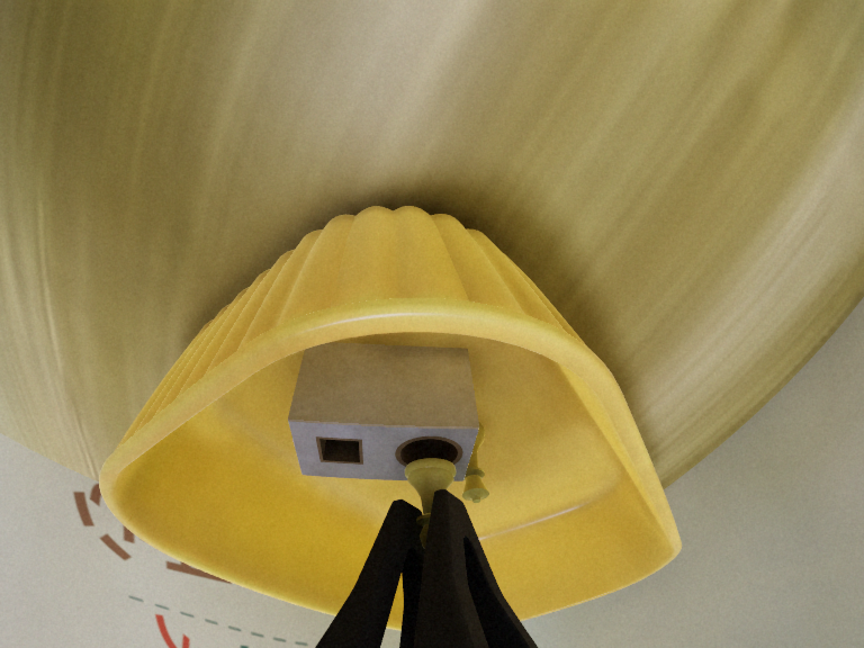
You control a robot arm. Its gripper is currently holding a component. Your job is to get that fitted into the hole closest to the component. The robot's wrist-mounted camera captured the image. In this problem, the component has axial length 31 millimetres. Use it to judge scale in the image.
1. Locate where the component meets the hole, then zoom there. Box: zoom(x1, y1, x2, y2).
zoom(360, 410, 480, 530)
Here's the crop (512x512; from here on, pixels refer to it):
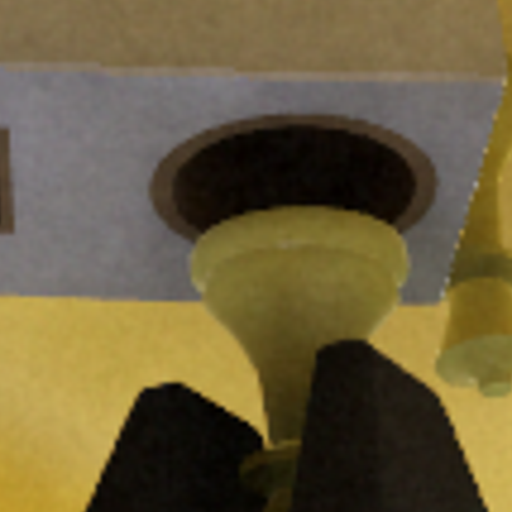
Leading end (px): (298, 252)
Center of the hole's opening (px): (294, 192)
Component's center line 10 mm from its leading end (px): (304, 368)
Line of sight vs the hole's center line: 56°
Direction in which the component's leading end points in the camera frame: [-0.05, -0.70, 0.72]

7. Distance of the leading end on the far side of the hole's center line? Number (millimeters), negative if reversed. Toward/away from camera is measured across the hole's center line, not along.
4

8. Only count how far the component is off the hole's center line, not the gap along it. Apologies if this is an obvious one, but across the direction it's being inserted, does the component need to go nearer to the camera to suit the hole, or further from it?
nearer

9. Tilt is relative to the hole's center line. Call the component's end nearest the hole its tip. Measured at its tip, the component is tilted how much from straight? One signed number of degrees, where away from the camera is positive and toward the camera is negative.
-5°

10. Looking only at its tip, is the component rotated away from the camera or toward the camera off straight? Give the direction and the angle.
Toward the camera, 5°

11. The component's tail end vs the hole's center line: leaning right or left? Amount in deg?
0°
